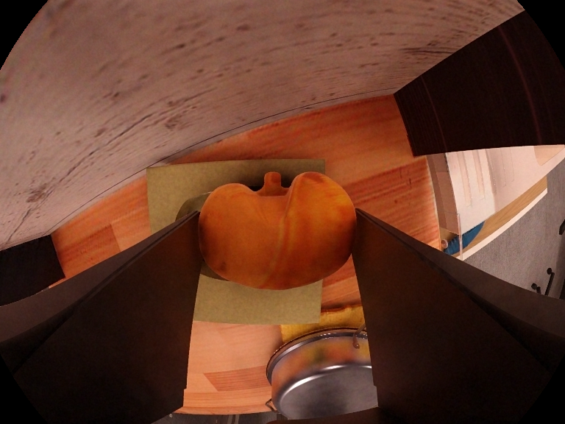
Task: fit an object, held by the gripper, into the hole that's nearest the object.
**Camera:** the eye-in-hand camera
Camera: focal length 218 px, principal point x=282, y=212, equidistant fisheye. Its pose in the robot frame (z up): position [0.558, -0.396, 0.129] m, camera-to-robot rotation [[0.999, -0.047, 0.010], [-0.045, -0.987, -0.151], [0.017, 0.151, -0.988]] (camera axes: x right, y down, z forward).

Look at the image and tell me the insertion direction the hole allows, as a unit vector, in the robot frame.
[0.00, 0.00, -1.00]

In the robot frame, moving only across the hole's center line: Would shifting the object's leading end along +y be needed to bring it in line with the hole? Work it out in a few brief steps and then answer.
Move right ≈ -21.9 mm, along [1.00, -0.05, 0.00]
Move down in the image ≈ 7.2 mm, along [-0.05, -1.00, 0.00]
y: -21.9 × -0.05 + 7.2 × -1.0 = -6.1 mm
Answer: no

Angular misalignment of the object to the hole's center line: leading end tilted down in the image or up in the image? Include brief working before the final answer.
Leading end at x=277, y=228
20 mm back along its center line: x=277, y=244
If it were straight, that would be at x=276, y=242
The difference has a component of 2.4 px down in the image
At about 2.82 px/mm, that's 2.4 / 2.82 = 0.9 mm
Its back end leans asin(0.9 / 20) = 3° that way, so its leading end points up in the image
Answer: up

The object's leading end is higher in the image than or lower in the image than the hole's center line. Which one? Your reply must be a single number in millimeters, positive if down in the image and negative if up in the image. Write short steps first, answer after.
Leading end at x=277, y=228, hole at x=233, y=237
Gap along the axis ≈ 12.3 mm
Pushed straight in, it lands at x=277, y=222
Its miss has a component of 14.3 px up in the image
Scale that way ≈ 1.99 px/mm
Offset = 14.3 / 1.99 = 7.2 mm
Answer: -7.2
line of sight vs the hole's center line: 19°
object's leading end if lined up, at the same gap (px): x=227, y=244
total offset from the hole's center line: 23.0 mm
